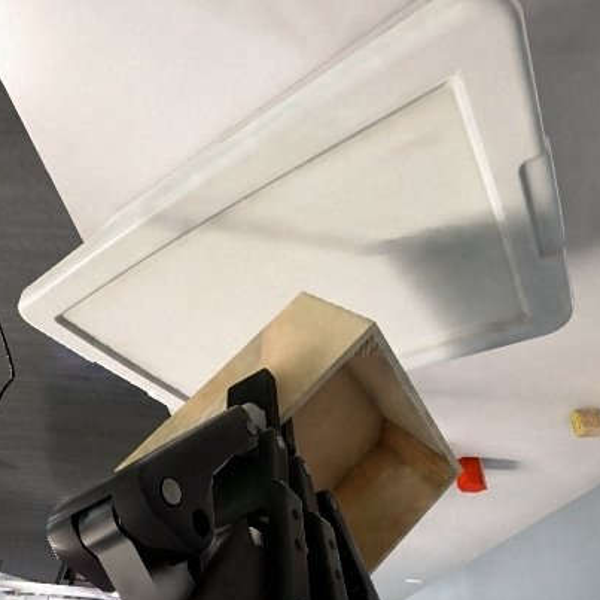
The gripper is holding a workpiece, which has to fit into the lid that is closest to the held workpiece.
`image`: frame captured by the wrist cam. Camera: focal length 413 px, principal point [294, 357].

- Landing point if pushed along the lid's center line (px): [291, 339]
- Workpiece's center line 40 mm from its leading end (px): [315, 481]

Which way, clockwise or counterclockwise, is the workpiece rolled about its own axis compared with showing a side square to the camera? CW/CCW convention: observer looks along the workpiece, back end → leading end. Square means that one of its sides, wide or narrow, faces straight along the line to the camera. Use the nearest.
Counterclockwise

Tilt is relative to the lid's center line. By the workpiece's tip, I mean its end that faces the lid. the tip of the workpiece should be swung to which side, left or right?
right

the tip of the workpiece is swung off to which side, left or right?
left
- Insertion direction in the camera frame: [0.08, -0.80, 0.59]
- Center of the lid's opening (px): [276, 316]

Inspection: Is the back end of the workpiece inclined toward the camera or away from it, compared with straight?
The back end is inclined 35° toward the camera.

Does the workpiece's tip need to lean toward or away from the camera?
It needs to lean toward the camera.
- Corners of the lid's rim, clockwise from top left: [47, 313], [460, 69], [533, 320], [203, 413]

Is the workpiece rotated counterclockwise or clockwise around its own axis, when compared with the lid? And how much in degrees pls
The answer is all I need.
Clockwise, 4°

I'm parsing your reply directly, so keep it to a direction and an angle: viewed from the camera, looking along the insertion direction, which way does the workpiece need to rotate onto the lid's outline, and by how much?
counterclockwise 4°
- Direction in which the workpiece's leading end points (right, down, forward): [-0.48, -0.34, 0.81]
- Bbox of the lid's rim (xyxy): [47, 69, 533, 413]
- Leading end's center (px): [280, 442]

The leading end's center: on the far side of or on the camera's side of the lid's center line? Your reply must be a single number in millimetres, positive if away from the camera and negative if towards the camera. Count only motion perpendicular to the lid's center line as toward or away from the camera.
23
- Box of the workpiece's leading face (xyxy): [113, 290, 394, 563]

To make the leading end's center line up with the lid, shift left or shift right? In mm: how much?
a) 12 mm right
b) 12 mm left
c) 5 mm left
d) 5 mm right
b

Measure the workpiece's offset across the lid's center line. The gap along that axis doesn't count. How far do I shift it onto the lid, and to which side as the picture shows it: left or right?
12 mm to the left
